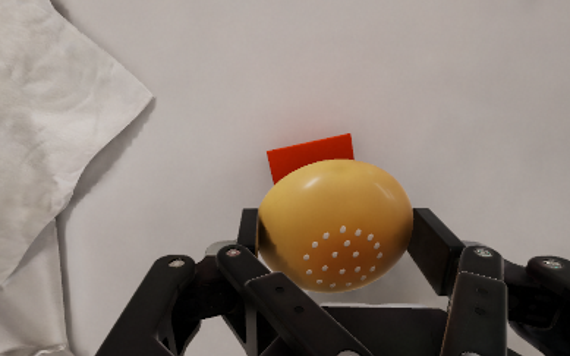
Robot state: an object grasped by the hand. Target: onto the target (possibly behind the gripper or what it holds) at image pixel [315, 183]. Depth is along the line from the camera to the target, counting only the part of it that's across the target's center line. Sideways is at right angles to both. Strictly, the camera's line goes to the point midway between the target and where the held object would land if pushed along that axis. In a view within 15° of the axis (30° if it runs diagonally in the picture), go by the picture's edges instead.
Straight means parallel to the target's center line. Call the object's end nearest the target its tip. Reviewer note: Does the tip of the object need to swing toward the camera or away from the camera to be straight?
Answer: The tip needs to swing 10.8° away from the camera.

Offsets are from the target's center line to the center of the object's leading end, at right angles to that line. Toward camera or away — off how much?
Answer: 22 mm away from the camera.

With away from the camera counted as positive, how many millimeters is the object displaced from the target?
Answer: 22 mm

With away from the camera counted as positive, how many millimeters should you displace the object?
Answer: -22 mm
